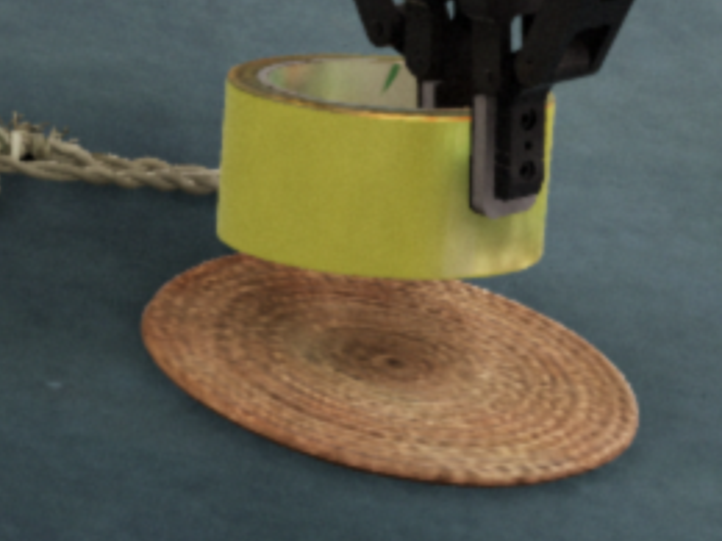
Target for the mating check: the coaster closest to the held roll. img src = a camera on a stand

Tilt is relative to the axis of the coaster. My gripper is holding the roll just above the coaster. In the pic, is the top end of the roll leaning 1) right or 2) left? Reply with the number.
2

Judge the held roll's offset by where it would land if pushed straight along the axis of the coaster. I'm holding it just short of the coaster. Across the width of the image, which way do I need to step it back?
To the right.

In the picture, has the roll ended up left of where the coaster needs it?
Yes

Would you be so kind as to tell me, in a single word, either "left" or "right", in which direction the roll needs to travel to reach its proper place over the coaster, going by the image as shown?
right

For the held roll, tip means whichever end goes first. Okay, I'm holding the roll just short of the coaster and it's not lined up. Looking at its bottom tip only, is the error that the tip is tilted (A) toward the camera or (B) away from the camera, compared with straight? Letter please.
A

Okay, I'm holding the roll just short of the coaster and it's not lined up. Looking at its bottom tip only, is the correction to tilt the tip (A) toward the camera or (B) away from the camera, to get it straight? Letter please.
B

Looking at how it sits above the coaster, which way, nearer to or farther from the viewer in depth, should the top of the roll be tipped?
Toward the viewer

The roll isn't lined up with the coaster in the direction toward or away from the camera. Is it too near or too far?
Too far

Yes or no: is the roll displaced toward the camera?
No
